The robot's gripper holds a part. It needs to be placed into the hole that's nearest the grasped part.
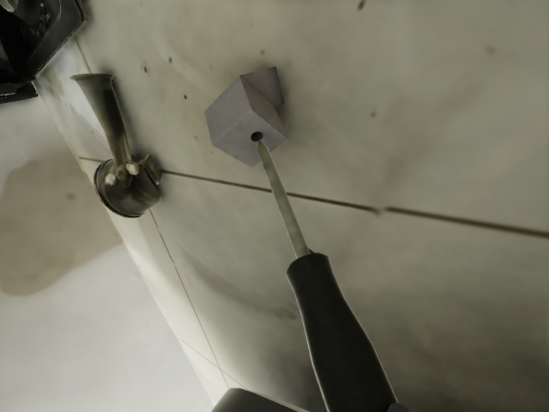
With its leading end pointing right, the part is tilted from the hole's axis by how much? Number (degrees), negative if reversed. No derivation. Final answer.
-1
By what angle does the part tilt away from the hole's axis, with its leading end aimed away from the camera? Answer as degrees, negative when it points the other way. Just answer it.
0
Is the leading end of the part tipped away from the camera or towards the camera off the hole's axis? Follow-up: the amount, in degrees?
0°
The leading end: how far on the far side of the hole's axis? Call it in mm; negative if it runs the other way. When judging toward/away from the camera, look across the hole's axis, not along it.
-3.3
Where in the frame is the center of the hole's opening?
(256, 136)
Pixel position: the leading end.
(259, 141)
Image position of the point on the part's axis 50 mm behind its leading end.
(295, 234)
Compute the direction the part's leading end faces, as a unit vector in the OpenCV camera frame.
[-0.29, -0.81, 0.52]
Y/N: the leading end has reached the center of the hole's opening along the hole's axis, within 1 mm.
no
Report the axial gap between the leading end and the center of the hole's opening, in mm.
6.7 mm
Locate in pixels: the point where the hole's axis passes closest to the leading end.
(260, 146)
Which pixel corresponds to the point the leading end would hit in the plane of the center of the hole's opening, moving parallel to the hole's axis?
(256, 131)
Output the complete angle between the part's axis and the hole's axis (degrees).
1°
